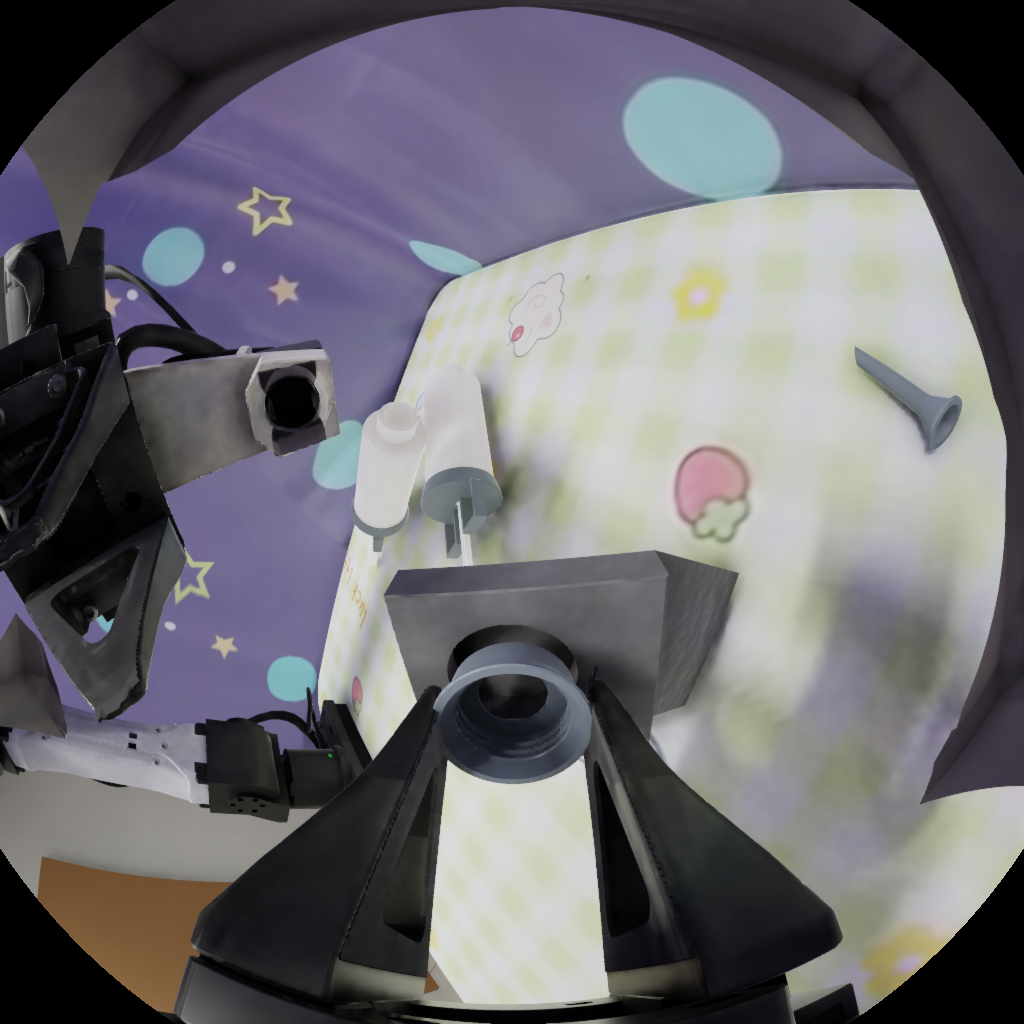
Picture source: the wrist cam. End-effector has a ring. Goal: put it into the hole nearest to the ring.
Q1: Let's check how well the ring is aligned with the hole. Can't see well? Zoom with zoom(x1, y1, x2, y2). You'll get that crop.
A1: zoom(370, 560, 610, 800)
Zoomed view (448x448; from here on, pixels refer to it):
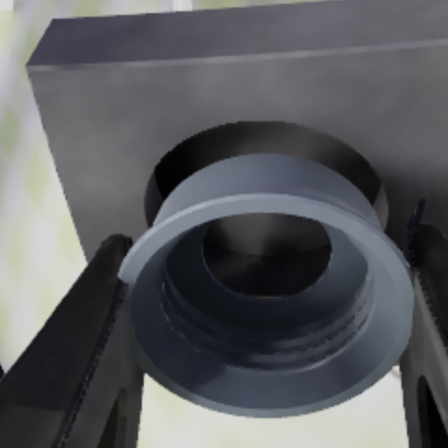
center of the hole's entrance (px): (265, 217)
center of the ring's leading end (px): (267, 248)
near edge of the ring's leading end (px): (272, 150)
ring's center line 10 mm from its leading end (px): (266, 294)
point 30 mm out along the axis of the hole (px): (253, 391)
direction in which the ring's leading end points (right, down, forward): [0.02, -0.19, 0.98]
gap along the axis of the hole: 6 mm
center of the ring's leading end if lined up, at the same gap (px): (263, 248)
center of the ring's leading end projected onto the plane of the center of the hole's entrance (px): (268, 217)
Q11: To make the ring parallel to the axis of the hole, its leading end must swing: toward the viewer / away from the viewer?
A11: toward
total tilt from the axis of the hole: 9.8°
